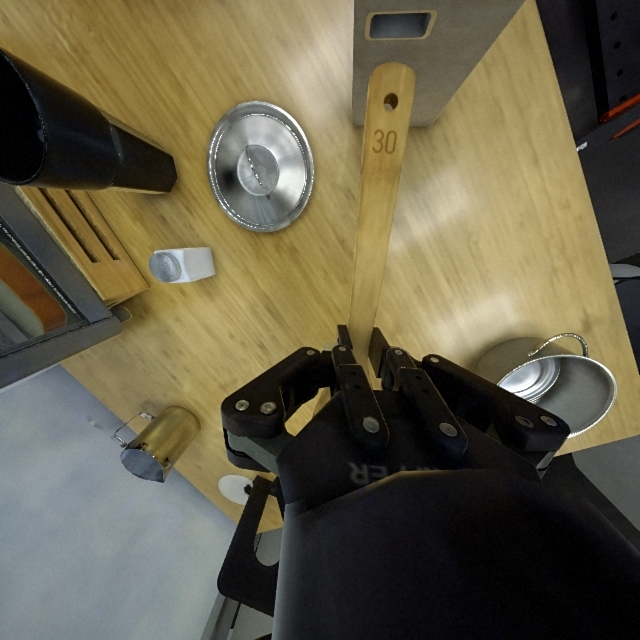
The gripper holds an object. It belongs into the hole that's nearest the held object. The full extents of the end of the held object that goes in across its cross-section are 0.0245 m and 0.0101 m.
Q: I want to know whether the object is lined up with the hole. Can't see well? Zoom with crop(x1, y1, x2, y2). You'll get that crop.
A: crop(220, 0, 520, 300)
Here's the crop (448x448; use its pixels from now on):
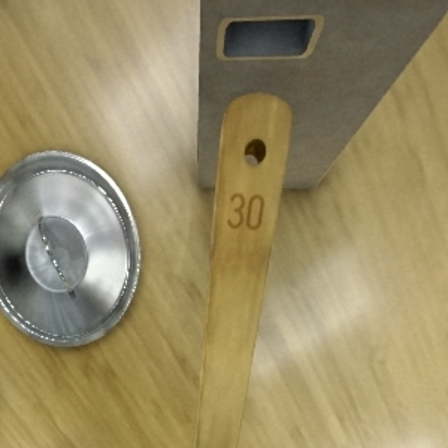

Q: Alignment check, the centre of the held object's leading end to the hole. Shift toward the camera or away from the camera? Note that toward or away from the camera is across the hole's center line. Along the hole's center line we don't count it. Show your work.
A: Leading end at [259, 99], hole at [266, 39]
Gap along the axis ≈ 16.2 mm
Pushed straight in, it lands at [267, 35]
Its miss has a component of 4.2 px toward the camera
Scale that way ≈ 2.53 px/mm
Offset = 4.2 / 2.53 = 1.7 mm
Answer: away

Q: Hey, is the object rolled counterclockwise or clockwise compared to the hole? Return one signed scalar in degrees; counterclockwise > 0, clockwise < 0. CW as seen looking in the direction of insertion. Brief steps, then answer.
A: Across its leading end, its midline runs from [237, 97] to [281, 101]
Matched to the hole, that would run from [237, 99] to [281, 99]
So it's rolled about 7° clockwise
Answer: -7

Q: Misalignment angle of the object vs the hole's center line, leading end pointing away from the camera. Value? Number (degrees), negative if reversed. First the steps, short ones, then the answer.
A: If it were straight, the object would be seen about 63° from end-on
It's seen about 61° from end-on
Its back end leans 63 - 61 = 2° toward the camera, so its leading end points away from the camera
Answer: +2

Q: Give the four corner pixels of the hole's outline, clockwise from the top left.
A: [225, 21], [318, 18], [304, 55], [222, 57]

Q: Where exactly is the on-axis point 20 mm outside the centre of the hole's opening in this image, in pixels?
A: [256, 116]

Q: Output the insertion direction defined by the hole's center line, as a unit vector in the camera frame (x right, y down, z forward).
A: [0.05, -0.93, -0.37]

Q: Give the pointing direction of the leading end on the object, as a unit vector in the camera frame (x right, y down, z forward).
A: [0.07, -0.94, -0.33]

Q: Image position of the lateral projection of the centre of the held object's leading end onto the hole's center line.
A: [258, 103]
